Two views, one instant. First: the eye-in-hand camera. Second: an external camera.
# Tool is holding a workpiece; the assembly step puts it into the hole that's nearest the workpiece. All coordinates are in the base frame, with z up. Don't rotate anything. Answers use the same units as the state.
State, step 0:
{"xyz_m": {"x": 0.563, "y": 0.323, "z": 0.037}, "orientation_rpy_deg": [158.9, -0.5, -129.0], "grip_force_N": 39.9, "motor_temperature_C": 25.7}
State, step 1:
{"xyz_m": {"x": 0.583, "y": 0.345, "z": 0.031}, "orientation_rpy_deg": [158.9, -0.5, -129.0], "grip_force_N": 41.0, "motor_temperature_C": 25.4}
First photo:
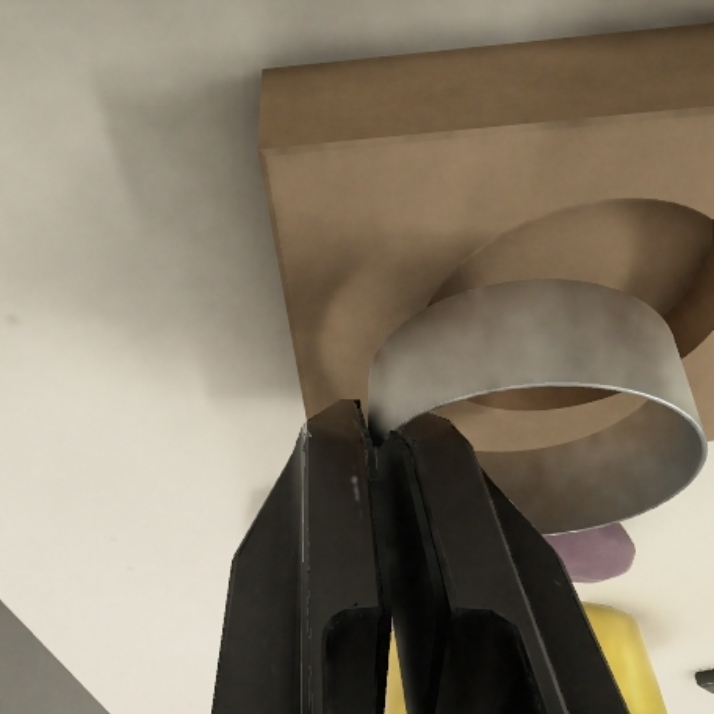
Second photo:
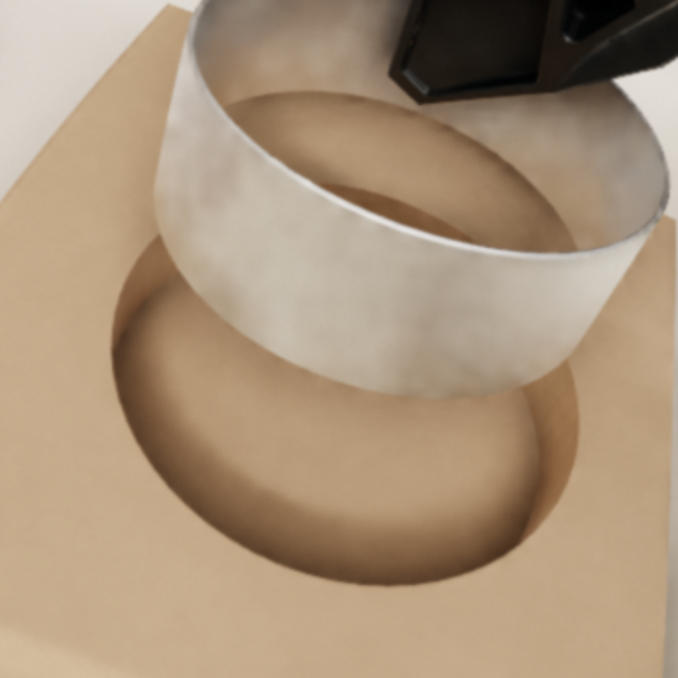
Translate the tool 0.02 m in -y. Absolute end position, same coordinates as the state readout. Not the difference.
{"x": 0.583, "y": 0.325, "z": 0.031}
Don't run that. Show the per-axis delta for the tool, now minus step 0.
{"x": 0.020, "y": 0.022, "z": -0.006}
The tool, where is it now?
{"x": 0.583, "y": 0.345, "z": 0.031}
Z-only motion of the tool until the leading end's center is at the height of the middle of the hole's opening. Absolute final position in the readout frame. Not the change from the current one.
{"x": 0.583, "y": 0.345, "z": 0.022}
